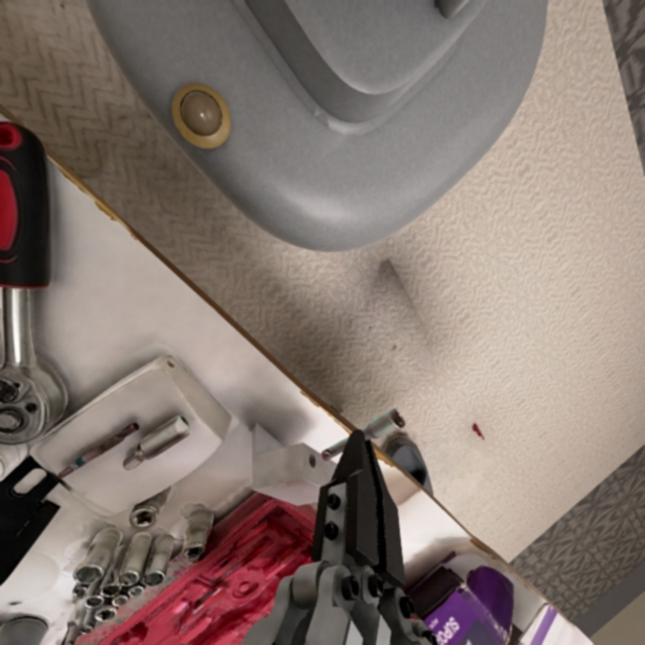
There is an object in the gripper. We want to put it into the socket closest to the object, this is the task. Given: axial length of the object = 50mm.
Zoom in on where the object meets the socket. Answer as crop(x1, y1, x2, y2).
crop(260, 400, 370, 510)
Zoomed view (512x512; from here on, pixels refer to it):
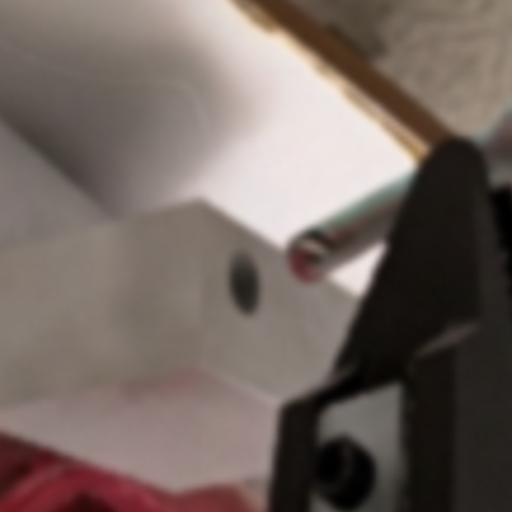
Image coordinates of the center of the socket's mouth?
(244, 281)
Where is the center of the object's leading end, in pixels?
(297, 262)
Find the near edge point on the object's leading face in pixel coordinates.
(285, 265)
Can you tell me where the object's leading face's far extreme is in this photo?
(308, 259)
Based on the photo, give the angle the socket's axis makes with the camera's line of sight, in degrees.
61°
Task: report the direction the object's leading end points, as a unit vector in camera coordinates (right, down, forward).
[-0.79, 0.54, 0.28]
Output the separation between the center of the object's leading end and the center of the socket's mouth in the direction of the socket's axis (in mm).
5.5 mm
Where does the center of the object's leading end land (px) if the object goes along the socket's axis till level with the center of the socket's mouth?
(257, 272)
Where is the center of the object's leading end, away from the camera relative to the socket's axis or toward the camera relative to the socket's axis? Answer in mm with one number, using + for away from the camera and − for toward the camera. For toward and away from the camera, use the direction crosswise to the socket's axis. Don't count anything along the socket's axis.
3.6
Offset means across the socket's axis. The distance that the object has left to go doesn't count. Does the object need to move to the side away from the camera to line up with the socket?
No
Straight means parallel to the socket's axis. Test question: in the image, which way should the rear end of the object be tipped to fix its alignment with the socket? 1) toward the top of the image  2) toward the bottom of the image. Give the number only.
2
